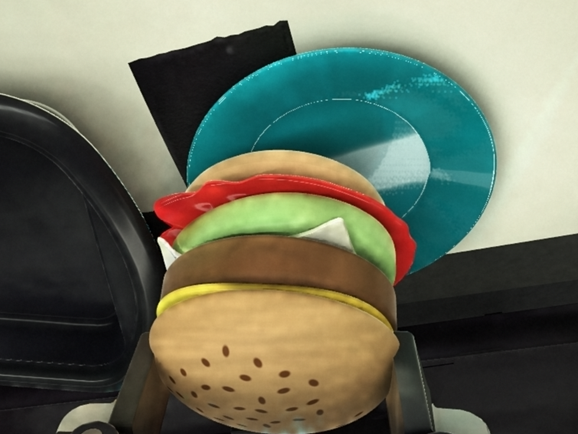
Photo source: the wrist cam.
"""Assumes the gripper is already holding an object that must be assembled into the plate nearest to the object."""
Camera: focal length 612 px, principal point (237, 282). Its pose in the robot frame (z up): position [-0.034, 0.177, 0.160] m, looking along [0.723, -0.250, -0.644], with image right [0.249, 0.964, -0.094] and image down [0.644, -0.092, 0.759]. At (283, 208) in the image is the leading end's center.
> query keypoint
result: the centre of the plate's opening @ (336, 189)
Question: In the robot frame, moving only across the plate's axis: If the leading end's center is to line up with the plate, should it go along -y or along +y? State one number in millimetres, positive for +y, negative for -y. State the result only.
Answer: +16.4
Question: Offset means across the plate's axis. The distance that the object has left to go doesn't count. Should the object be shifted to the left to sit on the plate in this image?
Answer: No
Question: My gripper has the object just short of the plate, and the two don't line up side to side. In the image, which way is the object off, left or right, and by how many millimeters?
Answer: Left, 17.1 mm
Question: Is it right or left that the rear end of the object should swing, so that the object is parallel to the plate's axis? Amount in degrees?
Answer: right, 1°
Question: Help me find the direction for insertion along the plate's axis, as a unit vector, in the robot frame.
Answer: [0.00, 0.00, -1.00]
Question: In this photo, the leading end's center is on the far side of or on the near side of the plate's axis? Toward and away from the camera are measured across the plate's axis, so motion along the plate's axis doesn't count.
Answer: near side
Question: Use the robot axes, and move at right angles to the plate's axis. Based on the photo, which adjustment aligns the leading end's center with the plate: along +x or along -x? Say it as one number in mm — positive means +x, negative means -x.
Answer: +5.4
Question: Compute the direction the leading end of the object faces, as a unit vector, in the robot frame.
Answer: [-0.21, 0.05, -0.98]
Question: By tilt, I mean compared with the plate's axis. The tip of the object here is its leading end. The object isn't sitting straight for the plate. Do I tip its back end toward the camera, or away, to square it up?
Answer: Toward
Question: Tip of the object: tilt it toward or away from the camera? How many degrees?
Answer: Away, 12°
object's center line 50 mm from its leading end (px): (273, 355)
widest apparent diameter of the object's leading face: 187 px
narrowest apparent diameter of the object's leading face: 110 px
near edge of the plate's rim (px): (345, 57)
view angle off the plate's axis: 41°
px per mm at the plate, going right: 3.1
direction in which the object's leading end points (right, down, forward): [0.09, -0.88, 0.47]
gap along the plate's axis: 12.0 mm
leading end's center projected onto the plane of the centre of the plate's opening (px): (284, 184)
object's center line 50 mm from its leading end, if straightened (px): (274, 337)
